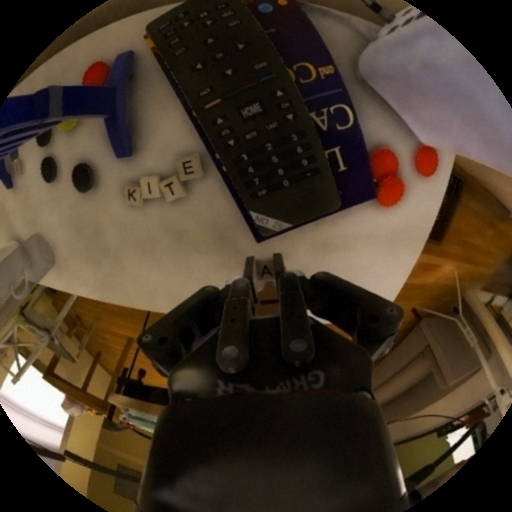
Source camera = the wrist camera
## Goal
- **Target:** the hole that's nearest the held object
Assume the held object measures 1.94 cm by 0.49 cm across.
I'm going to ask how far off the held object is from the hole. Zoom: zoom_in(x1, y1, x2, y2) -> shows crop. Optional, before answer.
zoom_in(210, 240, 310, 340)
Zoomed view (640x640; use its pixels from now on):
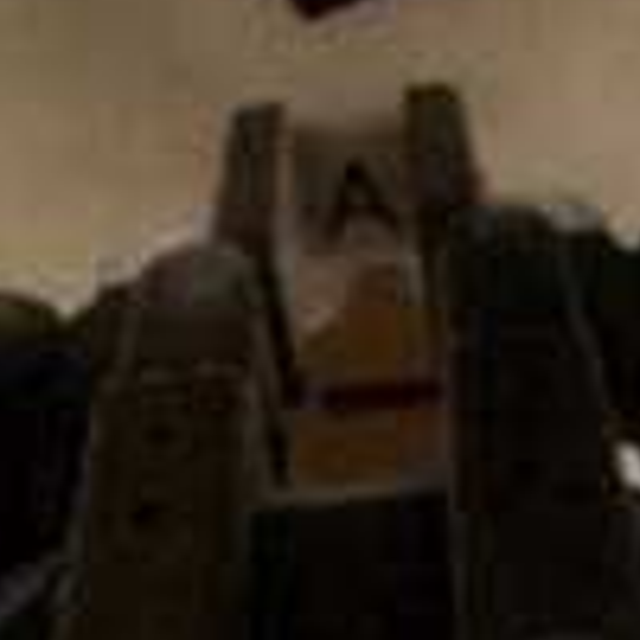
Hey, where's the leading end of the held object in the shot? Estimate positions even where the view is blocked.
[367, 249]
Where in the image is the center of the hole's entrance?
[385, 395]
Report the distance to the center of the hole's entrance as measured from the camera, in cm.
20.0 cm
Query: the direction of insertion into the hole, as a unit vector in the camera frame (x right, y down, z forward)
[0.14, 0.82, 0.56]
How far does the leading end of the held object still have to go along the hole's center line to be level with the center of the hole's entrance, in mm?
33.7 mm
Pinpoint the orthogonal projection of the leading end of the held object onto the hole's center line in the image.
[363, 228]
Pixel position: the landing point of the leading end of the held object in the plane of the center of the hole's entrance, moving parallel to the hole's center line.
[389, 416]
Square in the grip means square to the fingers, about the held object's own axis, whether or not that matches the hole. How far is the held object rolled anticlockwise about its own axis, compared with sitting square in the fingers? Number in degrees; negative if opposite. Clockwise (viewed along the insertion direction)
0.0
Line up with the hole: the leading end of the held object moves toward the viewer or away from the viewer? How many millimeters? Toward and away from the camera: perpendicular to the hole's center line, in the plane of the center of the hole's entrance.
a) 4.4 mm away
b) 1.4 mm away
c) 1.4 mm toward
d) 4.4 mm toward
a
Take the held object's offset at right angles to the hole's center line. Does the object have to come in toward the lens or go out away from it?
out
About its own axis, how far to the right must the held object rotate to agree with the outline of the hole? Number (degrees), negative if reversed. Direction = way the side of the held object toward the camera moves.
-0.6
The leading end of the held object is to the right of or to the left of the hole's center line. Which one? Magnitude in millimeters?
Right, 0.2 mm
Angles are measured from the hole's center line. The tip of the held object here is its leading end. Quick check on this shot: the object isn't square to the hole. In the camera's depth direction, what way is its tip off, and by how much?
Toward the camera, 7.5°
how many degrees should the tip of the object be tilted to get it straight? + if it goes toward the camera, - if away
-7.5°
